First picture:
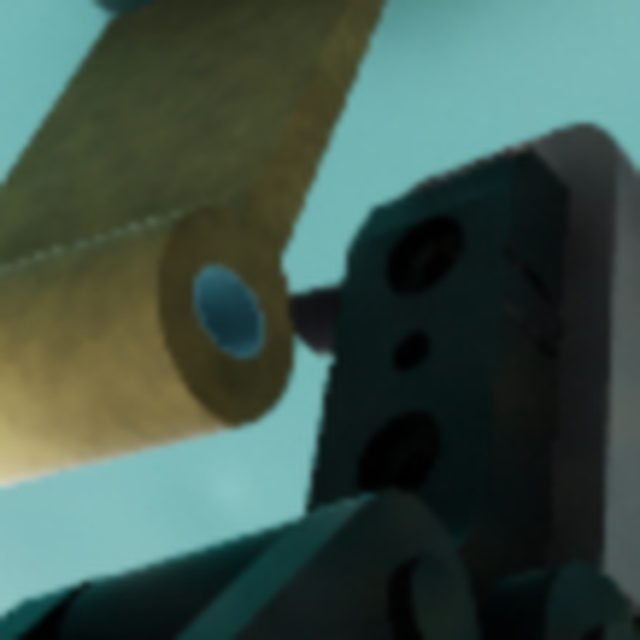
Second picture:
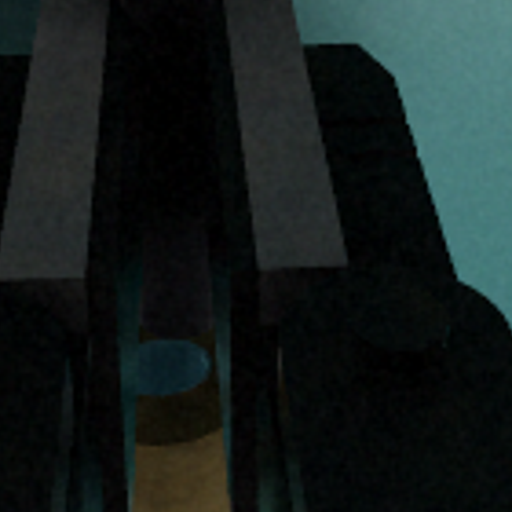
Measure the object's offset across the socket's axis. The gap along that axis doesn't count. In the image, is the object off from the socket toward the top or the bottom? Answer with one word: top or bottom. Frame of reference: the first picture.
bottom
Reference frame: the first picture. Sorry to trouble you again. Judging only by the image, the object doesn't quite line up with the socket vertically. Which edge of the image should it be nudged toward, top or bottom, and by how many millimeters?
Top, 3 mm
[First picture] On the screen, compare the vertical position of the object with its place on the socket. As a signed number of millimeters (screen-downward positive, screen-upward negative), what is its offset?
+3 mm
